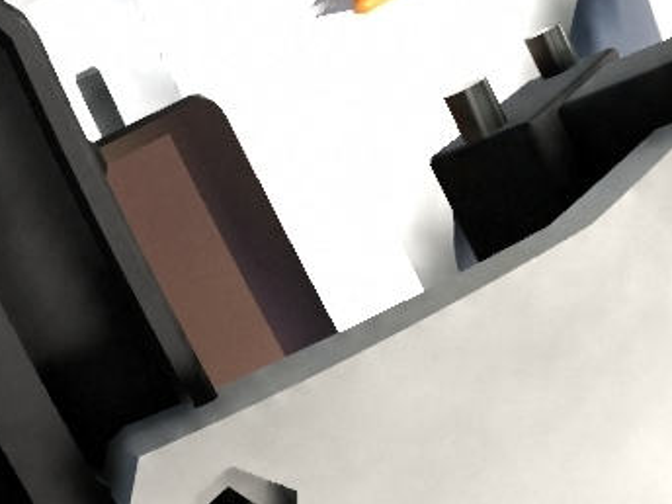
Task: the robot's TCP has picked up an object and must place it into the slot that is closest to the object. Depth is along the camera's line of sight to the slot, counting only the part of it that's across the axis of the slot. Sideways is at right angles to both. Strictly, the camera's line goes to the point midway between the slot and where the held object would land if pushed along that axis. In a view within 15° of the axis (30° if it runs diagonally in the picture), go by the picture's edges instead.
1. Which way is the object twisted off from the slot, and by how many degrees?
Counterclockwise, 2°
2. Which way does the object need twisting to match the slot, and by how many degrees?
Clockwise, 2°
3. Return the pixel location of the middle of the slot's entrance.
(158, 223)
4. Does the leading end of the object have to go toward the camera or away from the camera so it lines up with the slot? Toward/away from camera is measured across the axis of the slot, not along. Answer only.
away
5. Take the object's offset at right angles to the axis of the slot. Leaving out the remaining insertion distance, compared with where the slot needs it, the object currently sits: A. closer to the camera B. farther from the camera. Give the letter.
A
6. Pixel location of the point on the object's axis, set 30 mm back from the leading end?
(212, 313)
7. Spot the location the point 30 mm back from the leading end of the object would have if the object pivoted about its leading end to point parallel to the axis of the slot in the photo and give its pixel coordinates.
(196, 320)
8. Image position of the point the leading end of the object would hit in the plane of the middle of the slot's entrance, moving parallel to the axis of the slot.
(286, 251)
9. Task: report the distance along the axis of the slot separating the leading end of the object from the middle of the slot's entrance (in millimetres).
1 mm
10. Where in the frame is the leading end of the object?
(283, 254)
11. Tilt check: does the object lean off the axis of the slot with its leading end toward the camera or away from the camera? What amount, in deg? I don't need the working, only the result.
away, 10°
